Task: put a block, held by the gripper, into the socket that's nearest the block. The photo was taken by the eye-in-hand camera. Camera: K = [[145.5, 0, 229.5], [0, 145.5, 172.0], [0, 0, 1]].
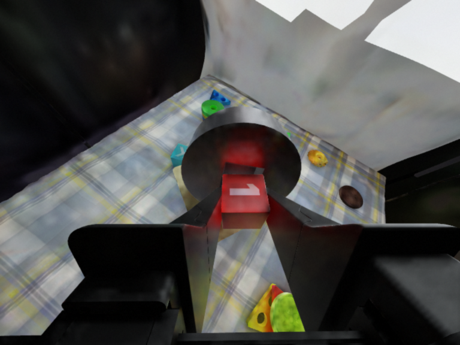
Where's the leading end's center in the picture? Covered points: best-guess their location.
[241, 185]
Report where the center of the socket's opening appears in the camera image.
[240, 180]
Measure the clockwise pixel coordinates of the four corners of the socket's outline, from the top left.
[225, 161], [264, 168], [252, 195], [218, 190]
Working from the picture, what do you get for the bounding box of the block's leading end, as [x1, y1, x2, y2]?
[222, 173, 263, 195]
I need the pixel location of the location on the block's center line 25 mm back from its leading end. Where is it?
[243, 215]
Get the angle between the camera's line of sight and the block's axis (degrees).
56.5°
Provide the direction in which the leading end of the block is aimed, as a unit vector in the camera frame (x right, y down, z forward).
[-0.01, -0.78, 0.63]
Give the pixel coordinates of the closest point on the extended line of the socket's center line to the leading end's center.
[240, 183]
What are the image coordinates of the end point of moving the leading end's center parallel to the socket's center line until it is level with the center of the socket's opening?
[241, 182]
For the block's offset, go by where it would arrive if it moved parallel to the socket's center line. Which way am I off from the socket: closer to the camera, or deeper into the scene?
Deeper into the scene.
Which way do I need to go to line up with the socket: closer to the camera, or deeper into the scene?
Closer to the camera.
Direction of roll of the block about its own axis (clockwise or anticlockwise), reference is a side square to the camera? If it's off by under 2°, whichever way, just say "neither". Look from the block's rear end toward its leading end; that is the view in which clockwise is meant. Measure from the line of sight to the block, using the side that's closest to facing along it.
clockwise
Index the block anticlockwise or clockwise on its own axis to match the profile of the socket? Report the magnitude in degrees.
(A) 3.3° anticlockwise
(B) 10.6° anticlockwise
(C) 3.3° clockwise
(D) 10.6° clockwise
D
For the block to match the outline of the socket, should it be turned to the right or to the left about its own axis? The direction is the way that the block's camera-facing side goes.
right
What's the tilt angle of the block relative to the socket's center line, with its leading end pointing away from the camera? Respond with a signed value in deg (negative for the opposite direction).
-10.7
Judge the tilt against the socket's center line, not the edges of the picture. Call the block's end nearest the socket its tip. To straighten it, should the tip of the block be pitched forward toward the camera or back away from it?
The tip should be pitched back away from the camera.
